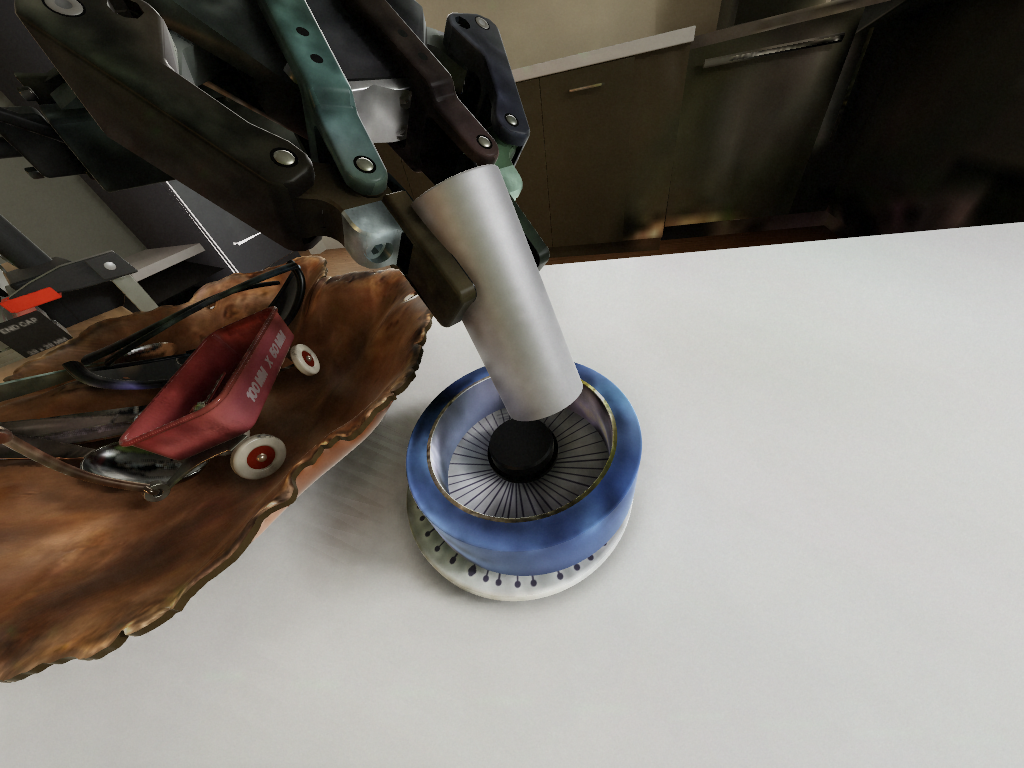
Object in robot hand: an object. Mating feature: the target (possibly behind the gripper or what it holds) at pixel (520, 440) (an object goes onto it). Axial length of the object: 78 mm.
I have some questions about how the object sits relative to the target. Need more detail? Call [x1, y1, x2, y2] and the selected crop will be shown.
[320, 90, 810, 580]
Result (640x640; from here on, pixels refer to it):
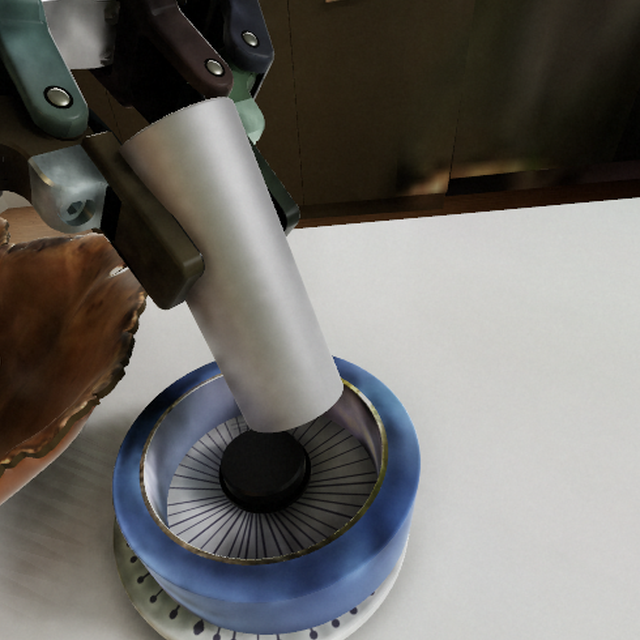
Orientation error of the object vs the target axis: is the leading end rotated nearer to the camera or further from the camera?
nearer
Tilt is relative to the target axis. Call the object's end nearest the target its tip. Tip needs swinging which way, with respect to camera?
Away from the camera.
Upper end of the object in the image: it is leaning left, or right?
left
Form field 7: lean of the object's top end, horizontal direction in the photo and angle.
Left, 13°
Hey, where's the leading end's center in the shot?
(293, 401)
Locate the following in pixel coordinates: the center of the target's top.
(261, 457)
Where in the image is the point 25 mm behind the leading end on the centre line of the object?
(261, 328)
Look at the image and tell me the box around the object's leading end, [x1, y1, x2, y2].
[246, 374, 343, 432]
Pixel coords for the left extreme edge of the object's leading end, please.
(246, 420)
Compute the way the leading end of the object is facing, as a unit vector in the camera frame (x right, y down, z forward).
[0.40, 0.84, 0.35]
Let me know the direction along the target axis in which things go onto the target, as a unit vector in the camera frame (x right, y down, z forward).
[0.17, 0.72, 0.67]
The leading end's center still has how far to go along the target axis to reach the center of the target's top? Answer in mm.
25.0 mm
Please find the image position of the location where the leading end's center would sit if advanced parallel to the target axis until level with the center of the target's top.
(300, 451)
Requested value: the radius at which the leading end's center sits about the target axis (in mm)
13.6
